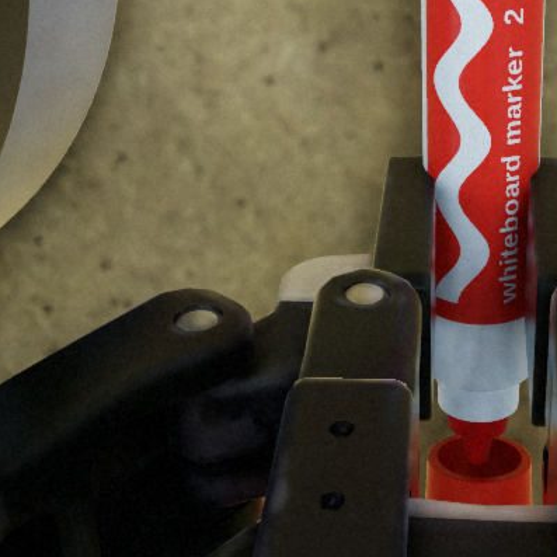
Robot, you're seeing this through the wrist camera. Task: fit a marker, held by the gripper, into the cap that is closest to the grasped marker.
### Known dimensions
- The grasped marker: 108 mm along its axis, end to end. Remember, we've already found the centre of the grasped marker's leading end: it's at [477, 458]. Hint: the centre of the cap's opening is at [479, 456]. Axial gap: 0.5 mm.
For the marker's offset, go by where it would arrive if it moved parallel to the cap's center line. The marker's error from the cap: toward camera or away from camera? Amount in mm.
Toward camera, 1.6 mm.
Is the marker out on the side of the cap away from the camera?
No
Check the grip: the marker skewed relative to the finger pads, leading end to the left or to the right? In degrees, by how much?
right, 1°
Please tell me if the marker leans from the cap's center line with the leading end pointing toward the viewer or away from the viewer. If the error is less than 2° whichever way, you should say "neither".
away
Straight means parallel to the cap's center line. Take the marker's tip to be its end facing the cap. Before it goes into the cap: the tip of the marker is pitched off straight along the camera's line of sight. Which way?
Away from the lens
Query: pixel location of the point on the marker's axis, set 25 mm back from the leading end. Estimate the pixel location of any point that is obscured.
[479, 311]
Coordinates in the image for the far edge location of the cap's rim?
[479, 436]
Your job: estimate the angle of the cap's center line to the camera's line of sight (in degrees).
62°
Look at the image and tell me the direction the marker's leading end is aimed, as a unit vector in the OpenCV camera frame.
[0.01, 0.97, 0.25]
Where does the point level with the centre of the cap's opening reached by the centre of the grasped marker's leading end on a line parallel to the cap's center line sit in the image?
[477, 461]
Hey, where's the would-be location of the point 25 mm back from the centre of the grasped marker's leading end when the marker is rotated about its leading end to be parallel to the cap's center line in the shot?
[479, 306]
